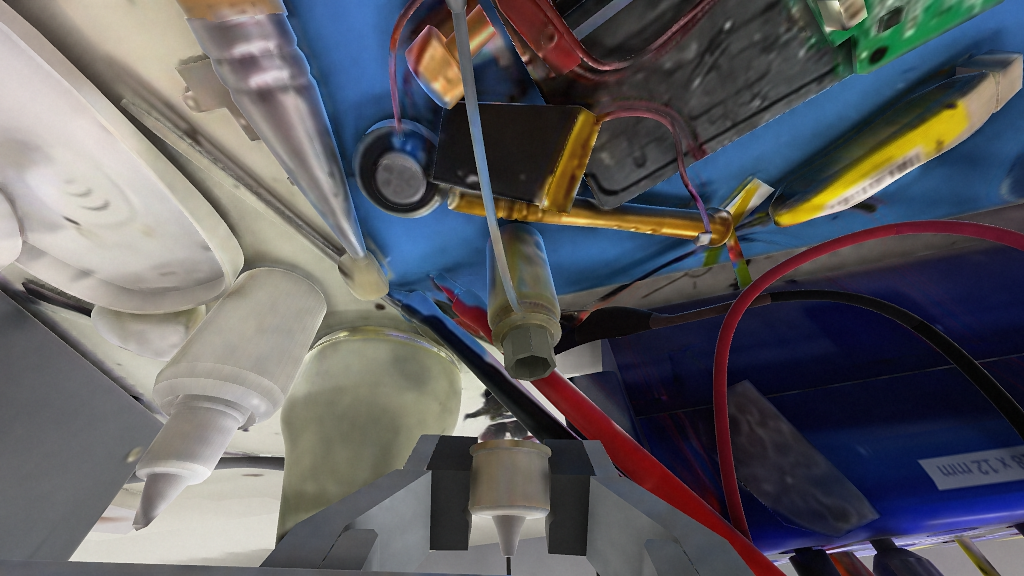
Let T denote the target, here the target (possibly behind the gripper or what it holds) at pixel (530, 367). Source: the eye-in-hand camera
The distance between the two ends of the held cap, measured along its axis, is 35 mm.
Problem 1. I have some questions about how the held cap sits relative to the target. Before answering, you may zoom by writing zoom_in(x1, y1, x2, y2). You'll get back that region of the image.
zoom_in(350, 206, 720, 576)
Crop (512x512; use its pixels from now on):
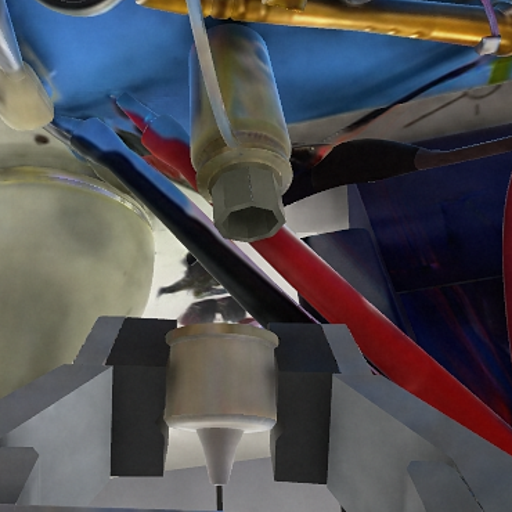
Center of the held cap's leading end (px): (221, 339)
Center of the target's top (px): (250, 223)
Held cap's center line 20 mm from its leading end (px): (218, 491)
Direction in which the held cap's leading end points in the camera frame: [0.02, -0.75, 0.66]
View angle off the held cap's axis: 76.2 degrees
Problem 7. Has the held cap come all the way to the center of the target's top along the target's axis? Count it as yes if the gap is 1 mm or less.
No
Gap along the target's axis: 17 mm
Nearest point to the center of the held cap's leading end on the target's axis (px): (262, 314)
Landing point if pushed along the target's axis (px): (216, 250)
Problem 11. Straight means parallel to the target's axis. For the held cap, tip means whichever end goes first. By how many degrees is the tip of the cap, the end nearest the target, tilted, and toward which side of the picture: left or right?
5.4° to the right
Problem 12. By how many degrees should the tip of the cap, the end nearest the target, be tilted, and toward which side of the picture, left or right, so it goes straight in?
5.4° to the left
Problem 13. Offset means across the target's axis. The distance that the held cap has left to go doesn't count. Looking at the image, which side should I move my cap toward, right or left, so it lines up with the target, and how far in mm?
Right, 7 mm
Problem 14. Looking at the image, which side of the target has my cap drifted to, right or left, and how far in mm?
Left, 7 mm
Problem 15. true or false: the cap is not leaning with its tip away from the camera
true
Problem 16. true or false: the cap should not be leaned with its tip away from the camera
false
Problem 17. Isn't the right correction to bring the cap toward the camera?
Yes
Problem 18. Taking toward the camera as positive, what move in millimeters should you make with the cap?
9 mm
